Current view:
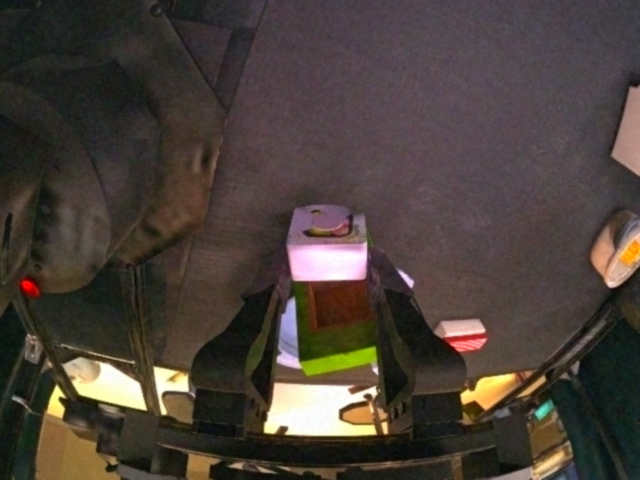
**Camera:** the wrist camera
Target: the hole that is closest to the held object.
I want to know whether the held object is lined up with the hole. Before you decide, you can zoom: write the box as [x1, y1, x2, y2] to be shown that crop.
[230, 190, 400, 360]
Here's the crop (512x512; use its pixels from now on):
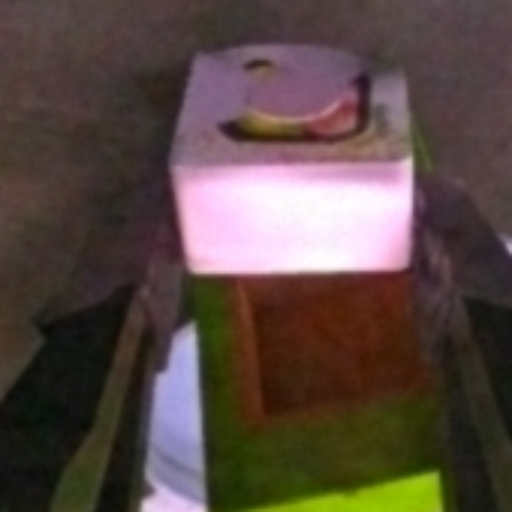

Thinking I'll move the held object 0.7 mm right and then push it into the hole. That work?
No. Swing the held object's back end 8.9° left and 3.0° toward the camera, pivoting on its leading end. Turn it 8.5° counterclockwise, as seen from its back end. Then make that move, and guide it straight in.

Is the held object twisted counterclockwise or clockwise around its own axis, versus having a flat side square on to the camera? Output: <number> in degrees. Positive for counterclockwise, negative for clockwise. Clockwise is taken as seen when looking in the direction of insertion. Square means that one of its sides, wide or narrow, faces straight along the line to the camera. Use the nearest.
-4.5

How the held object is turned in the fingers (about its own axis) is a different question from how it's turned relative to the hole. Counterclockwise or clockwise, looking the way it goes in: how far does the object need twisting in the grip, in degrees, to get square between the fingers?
counterclockwise, 3.2 degrees

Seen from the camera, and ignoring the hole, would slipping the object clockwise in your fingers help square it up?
No
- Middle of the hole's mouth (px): (337, 318)
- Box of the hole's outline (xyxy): [237, 228, 452, 418]
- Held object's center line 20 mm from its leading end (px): (294, 106)
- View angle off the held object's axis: 52.0°
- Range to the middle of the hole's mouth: 19.4 cm
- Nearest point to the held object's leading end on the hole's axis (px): (305, 200)
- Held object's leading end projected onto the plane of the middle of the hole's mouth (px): (333, 318)
